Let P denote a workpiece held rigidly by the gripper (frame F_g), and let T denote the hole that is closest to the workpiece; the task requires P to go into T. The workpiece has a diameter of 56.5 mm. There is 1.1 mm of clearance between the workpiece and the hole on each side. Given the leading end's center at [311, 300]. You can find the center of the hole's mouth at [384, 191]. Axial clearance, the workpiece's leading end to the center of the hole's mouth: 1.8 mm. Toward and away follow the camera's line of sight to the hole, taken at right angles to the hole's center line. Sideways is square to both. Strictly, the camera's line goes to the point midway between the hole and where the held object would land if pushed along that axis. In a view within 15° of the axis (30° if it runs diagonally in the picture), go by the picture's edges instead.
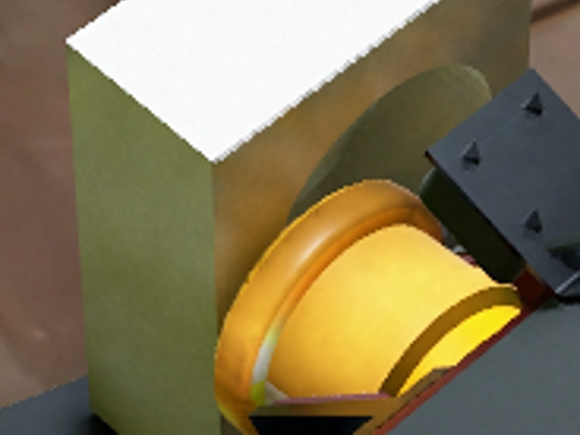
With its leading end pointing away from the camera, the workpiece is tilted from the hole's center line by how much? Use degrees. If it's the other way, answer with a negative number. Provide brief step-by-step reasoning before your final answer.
If it were straight, the workpiece would be seen about 64° from end-on
It's seen about 61° from end-on
Its tail end leans 64 - 61 = 3° towards the camera, so its leading end points away from the camera
So: 3

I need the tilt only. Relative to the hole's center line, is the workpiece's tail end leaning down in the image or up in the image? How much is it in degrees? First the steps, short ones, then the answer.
Leading end at [311, 300]
20 mm back along its center line: [385, 354]
If it were straight, that would be at [383, 360]
The difference has a component of 5.8 px up in the image
At about 5.25 px/mm, that's 5.8 / 5.25 = 1.1 mm
Its tail end leans asin(1.1 / 20) = 3° that way, so its leading end points down in the image
So: up, 3°
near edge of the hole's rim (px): [331, 145]
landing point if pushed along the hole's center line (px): [304, 295]
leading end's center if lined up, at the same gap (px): [391, 196]
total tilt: 4°
